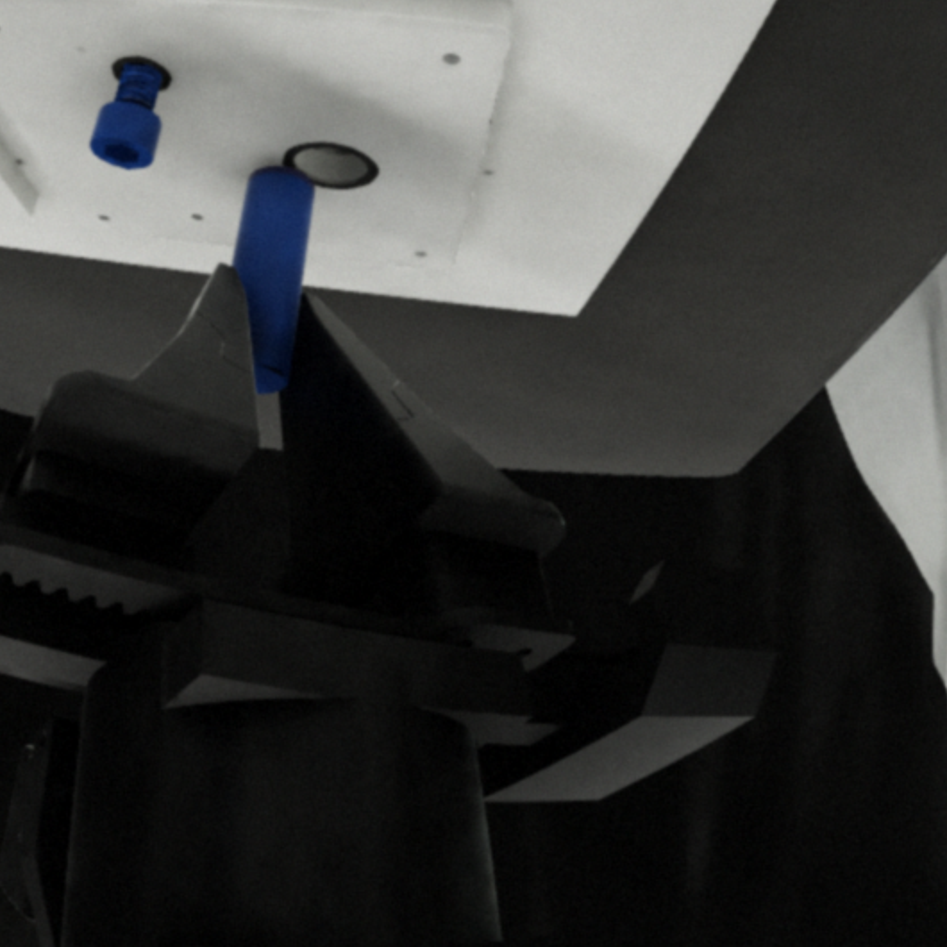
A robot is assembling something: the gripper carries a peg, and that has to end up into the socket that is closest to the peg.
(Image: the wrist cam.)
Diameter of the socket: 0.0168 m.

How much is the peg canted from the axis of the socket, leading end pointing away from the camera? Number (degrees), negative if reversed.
+9.4

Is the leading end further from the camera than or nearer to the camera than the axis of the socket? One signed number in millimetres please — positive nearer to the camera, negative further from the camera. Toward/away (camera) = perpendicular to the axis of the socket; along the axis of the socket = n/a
-8.7

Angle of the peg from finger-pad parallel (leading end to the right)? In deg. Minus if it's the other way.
-0.1
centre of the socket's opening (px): [330, 166]
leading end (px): [281, 185]
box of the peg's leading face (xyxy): [247, 164, 315, 205]
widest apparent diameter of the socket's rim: 75 px
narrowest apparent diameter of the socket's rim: 35 px
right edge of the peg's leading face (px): [315, 190]
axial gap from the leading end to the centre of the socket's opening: 2.3 mm
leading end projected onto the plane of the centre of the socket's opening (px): [282, 176]
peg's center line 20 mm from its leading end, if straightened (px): [267, 263]
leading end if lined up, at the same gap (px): [329, 175]
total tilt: 9.4 degrees
